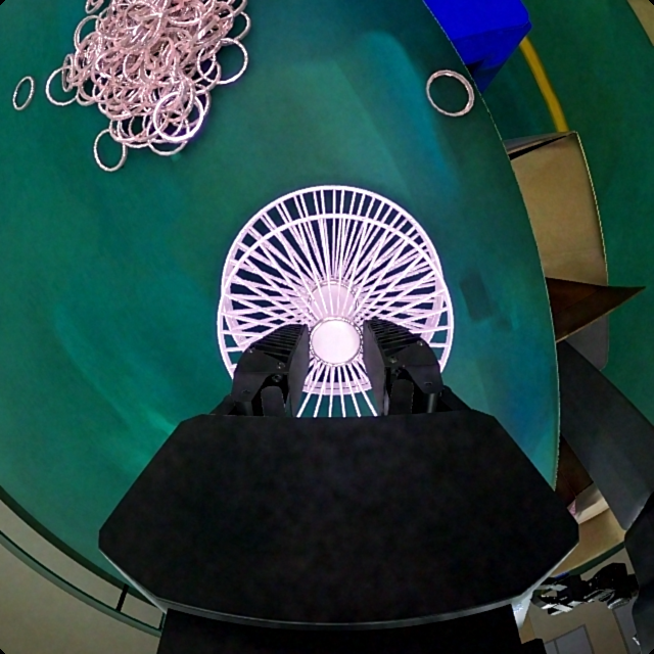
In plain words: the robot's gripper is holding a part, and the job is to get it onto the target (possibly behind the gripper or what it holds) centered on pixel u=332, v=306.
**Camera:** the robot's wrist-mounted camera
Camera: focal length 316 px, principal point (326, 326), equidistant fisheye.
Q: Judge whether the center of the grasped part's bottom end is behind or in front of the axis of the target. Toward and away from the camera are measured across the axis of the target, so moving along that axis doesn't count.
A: Behind

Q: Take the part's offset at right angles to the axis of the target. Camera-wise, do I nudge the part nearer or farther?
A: nearer

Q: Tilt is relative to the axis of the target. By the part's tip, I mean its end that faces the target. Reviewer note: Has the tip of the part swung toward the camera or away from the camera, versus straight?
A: The tip has swung 5° away from the camera.
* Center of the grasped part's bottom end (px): (335, 334)
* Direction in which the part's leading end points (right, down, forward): [0.02, -0.35, 0.94]
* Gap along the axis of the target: 8 mm
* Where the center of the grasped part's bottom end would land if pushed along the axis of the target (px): (335, 328)
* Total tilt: 5°
